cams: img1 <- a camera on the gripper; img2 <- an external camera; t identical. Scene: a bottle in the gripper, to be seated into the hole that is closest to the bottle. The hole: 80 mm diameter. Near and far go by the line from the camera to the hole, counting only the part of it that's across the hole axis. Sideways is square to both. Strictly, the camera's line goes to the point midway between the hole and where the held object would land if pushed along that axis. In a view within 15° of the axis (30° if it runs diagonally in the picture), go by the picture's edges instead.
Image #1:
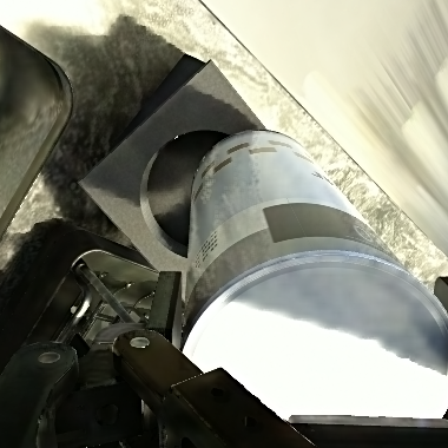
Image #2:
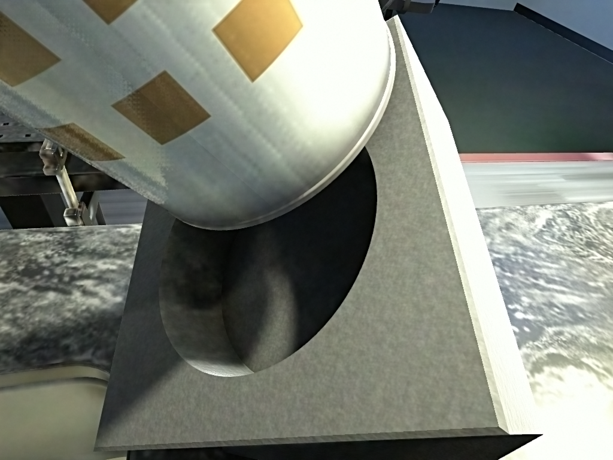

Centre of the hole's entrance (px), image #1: [204, 197]
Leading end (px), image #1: [255, 195]
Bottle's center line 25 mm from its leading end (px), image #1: [260, 208]
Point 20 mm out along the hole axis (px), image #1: [202, 202]
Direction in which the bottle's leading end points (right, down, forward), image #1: [0.01, -0.41, 0.91]
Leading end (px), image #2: [257, 103]
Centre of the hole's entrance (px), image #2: [249, 229]
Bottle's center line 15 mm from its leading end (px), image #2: [223, 61]
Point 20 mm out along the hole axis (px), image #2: [195, 197]
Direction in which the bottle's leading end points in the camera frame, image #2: [0.43, 0.39, 0.81]
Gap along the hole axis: 16.9 mm
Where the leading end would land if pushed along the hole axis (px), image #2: [294, 138]
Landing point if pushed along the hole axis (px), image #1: [254, 191]

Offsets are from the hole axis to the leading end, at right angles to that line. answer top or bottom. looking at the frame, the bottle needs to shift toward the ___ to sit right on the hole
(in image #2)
bottom

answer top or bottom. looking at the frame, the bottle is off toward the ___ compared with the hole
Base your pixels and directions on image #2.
top

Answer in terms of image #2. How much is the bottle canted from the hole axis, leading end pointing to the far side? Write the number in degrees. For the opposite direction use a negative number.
8

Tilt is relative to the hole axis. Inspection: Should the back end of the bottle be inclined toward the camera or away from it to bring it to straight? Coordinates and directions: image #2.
The back end should be inclined 8° away from the camera.

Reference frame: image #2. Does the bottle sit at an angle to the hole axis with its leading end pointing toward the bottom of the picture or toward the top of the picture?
Down
